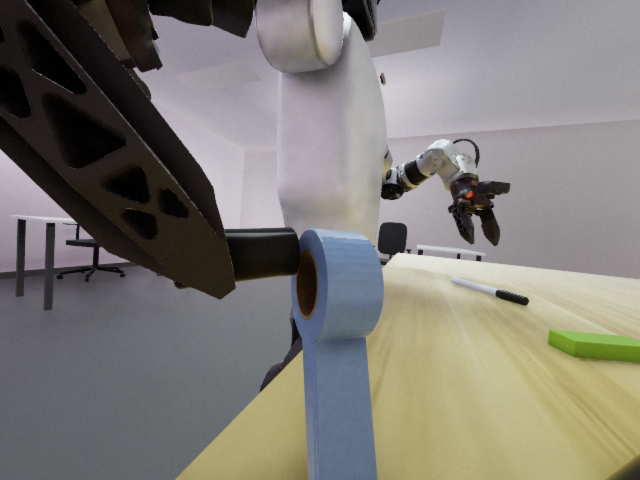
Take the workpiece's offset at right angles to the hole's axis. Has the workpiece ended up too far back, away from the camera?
Yes
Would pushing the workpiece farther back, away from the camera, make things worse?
Yes
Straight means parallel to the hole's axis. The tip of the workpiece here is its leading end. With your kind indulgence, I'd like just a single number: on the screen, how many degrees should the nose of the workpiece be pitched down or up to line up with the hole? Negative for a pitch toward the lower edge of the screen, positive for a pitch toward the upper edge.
-6.9°
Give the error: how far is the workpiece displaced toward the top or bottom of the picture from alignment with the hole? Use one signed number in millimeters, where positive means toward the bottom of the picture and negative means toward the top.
-11.7 mm
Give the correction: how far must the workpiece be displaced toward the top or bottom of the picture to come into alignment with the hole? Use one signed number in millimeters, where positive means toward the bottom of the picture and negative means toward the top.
+11.7 mm
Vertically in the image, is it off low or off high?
High
